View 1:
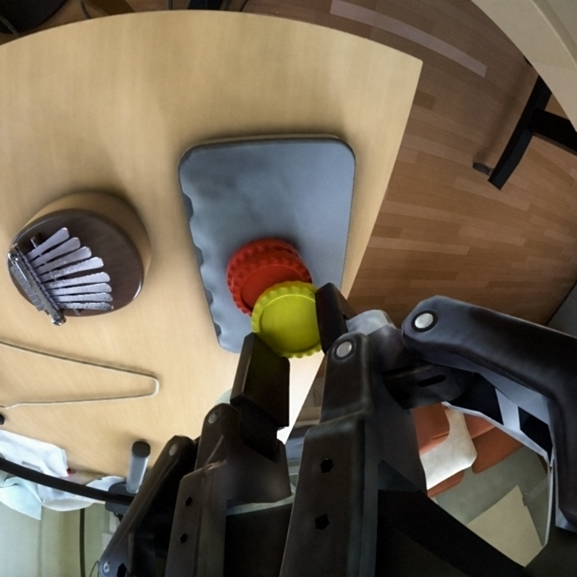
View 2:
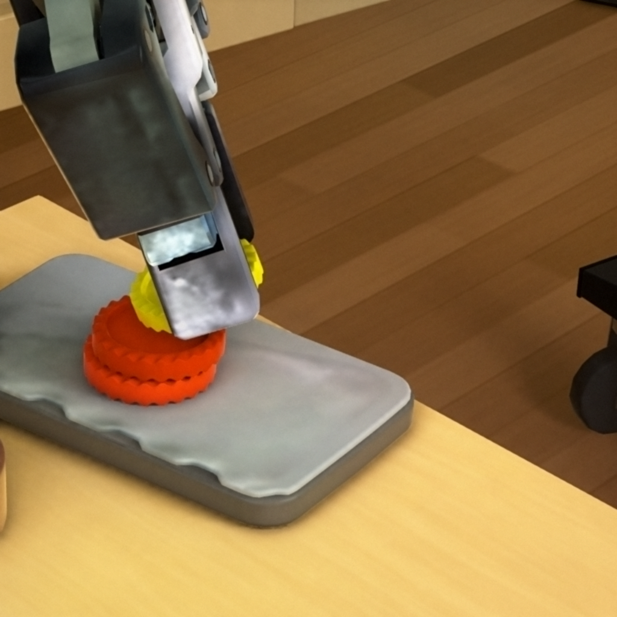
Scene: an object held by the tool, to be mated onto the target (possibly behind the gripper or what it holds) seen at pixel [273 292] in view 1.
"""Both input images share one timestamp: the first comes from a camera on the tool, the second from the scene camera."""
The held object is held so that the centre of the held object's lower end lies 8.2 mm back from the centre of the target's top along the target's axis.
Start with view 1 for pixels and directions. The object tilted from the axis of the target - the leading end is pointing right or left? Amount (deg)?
right, 10°

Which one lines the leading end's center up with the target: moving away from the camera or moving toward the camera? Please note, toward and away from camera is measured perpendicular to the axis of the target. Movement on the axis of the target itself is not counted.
toward

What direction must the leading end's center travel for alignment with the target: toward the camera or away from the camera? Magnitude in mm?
toward, 8 mm

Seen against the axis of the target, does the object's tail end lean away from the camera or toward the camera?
toward

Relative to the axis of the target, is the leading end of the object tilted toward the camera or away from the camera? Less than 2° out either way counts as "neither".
away
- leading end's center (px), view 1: (293, 317)
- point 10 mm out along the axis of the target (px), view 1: (277, 310)
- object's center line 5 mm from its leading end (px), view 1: (293, 324)
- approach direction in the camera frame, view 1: [-0.18, -0.65, 0.74]
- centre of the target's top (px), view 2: (159, 324)
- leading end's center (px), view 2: (200, 293)
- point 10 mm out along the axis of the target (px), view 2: (159, 288)
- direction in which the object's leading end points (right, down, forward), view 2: [0.31, 0.79, 0.52]
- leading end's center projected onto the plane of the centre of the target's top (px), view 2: (199, 322)
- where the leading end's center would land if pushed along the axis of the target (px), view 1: (289, 303)
